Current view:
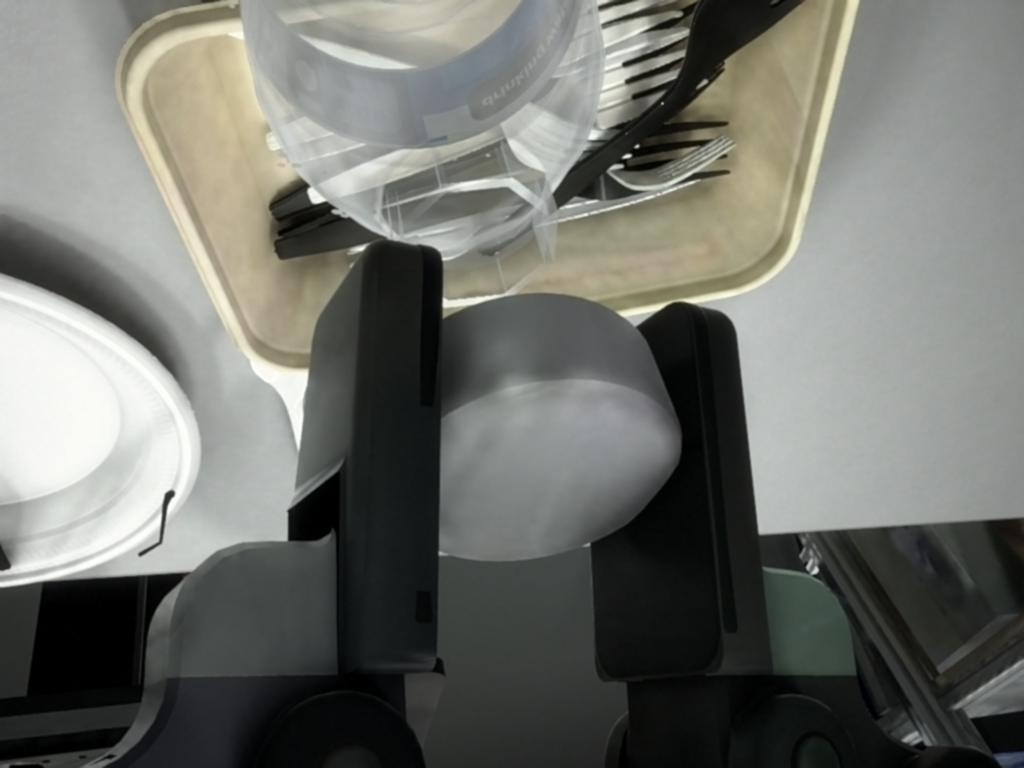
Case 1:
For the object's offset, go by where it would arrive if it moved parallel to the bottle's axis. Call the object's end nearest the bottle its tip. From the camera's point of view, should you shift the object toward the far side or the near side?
The far side
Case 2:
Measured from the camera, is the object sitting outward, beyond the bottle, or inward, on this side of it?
Inward
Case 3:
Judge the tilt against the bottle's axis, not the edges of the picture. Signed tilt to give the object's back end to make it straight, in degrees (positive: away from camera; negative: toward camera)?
+3.2°
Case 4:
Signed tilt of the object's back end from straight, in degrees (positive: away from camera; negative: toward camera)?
-3.2°
